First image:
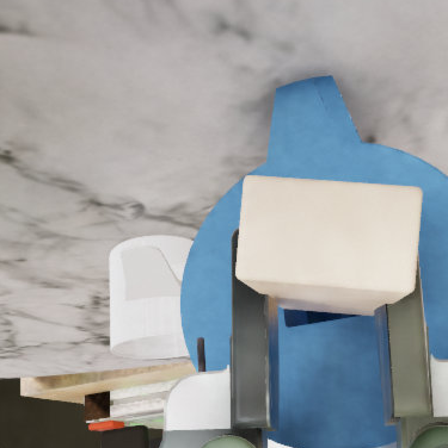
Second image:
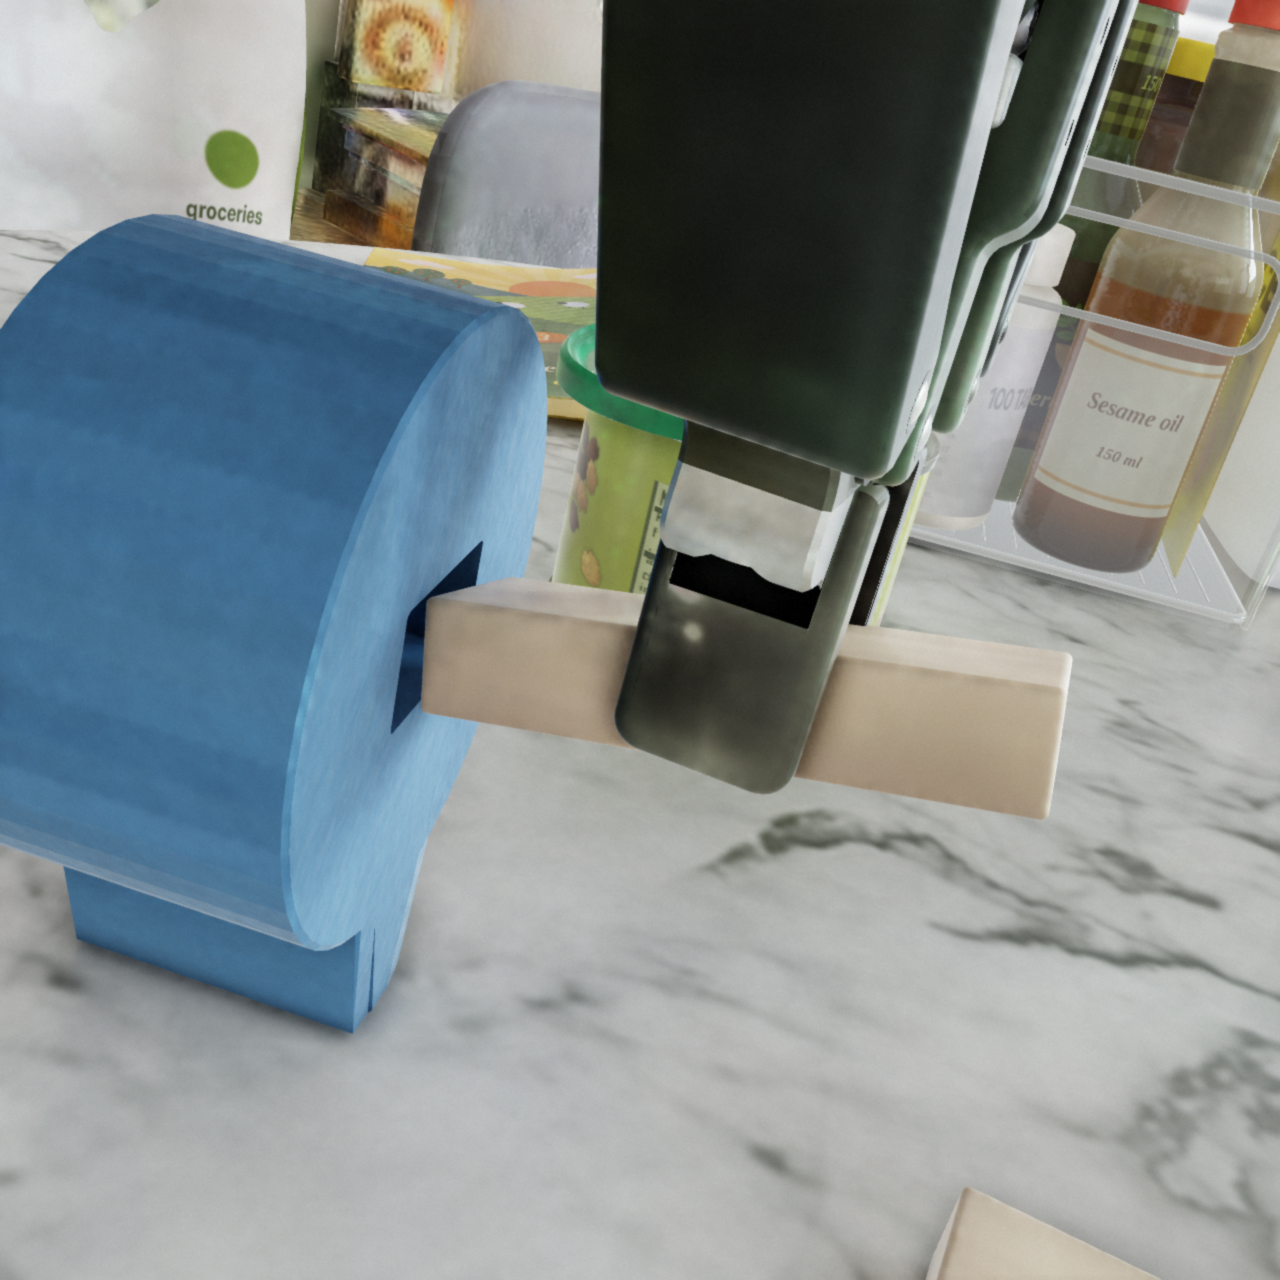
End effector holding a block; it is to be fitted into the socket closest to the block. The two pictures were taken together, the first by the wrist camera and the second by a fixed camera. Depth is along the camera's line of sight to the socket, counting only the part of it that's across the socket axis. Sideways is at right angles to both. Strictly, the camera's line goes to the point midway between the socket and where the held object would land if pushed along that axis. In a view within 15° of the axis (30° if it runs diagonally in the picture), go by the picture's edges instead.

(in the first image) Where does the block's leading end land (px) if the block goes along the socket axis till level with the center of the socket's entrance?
[332, 288]

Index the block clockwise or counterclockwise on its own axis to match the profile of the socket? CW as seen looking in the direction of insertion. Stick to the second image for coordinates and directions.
counterclockwise

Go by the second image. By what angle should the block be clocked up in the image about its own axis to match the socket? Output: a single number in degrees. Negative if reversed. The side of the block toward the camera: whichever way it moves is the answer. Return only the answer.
-13

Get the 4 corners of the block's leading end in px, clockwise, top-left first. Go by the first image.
[285, 252], [380, 260], [375, 316], [280, 308]

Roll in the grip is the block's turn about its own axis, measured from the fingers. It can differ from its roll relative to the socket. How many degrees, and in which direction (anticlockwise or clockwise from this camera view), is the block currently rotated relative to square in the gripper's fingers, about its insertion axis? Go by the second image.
7°, clockwise

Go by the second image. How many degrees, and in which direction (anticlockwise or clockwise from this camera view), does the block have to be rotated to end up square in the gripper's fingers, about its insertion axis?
7°, anticlockwise

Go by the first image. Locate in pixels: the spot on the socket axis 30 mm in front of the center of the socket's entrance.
[312, 250]

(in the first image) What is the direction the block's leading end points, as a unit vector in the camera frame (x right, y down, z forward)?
[0.06, 0.03, 1.00]

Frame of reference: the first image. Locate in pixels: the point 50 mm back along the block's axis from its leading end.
[329, 258]

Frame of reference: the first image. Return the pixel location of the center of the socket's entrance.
[332, 288]

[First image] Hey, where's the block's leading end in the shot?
[330, 284]

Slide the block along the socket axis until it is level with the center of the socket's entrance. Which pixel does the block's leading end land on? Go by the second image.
[439, 632]

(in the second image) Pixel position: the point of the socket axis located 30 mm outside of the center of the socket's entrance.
[655, 698]

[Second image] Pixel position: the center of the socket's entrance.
[439, 632]

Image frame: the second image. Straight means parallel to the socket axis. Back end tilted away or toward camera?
toward

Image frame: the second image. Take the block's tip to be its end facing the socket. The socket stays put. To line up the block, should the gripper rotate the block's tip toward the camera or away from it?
Rotate the tip 12° toward the camera.

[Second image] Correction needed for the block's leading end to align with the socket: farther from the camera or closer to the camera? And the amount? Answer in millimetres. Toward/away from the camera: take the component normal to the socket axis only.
0 mm

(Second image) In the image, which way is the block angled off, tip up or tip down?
Tip down

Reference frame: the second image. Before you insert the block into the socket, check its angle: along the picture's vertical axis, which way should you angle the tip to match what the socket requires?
Up

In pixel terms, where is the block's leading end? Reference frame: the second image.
[465, 640]

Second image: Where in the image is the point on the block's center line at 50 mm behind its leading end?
[841, 698]

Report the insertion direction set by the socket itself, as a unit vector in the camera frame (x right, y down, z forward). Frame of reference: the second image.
[-0.95, -0.29, 0.12]

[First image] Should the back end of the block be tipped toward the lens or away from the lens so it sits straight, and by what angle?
Away from the lens, 14°

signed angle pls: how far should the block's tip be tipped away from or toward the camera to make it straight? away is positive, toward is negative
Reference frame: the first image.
-14°
